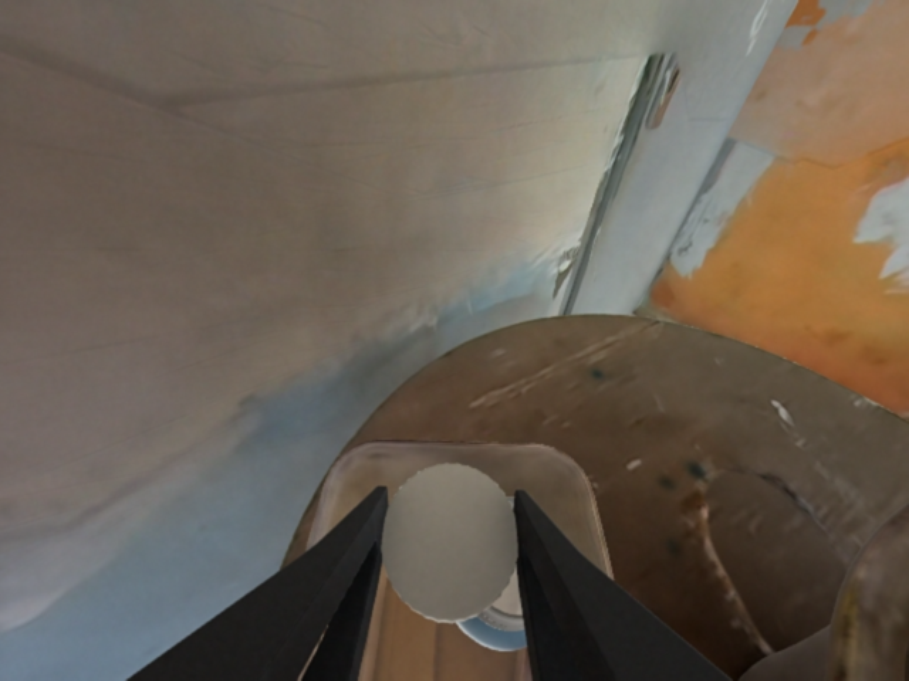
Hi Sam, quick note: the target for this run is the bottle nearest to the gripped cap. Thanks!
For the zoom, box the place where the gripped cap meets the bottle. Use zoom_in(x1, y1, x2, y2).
zoom_in(260, 271, 670, 681)
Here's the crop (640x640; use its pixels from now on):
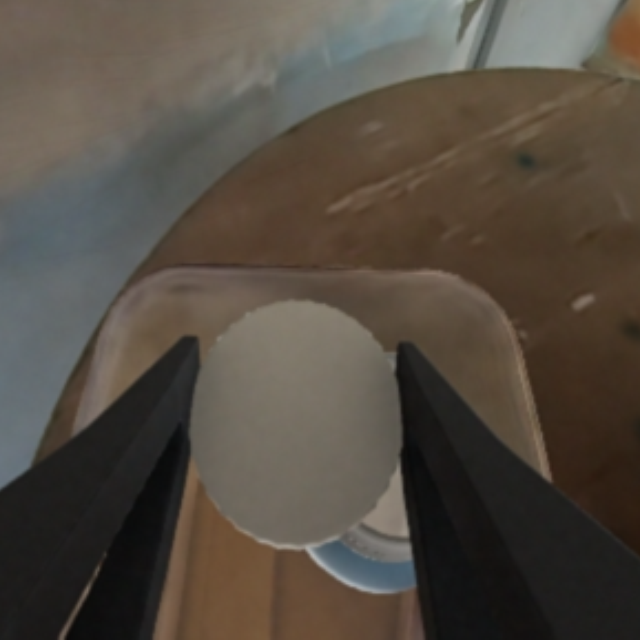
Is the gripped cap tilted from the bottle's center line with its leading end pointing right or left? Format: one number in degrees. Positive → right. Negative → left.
0
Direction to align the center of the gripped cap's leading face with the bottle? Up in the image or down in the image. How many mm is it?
Down, 2.8 mm
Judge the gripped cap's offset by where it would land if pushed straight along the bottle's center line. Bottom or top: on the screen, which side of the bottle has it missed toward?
top
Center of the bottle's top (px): (395, 438)
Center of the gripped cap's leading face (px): (296, 420)
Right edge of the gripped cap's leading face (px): (394, 420)
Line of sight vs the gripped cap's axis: 11 degrees
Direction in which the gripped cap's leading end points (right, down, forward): [-0.01, 0.67, 0.74]
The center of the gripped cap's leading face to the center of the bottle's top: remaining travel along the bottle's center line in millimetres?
Can't tell exactly when looking along the axis: about 0 to 10 mm. A look from the side would help.
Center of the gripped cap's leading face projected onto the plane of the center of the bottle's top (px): (296, 423)
